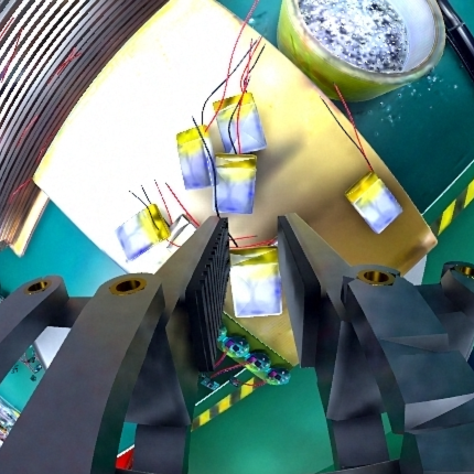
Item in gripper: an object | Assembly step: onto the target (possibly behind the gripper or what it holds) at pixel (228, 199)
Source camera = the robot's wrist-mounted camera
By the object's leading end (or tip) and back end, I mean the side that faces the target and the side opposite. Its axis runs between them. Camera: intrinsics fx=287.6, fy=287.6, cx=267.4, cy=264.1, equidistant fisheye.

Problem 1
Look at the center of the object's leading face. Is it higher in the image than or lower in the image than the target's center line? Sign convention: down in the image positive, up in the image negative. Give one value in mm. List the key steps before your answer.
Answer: Leading end at [223, 221], target at [228, 199]
Gap along the axis ≈ 33.5 mm
Pushed straight on, it lands at [231, 207]
Its miss has a component of 7.7 px down in the image
Scale that way ≈ 1.94 px/mm
Offset = 7.7 / 1.94 = 4.0 mm
Answer: 4.0
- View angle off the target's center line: 10°
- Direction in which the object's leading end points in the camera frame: [-0.05, -0.31, 0.95]
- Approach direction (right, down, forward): [-0.04, -0.36, 0.93]
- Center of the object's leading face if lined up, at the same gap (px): [220, 212]
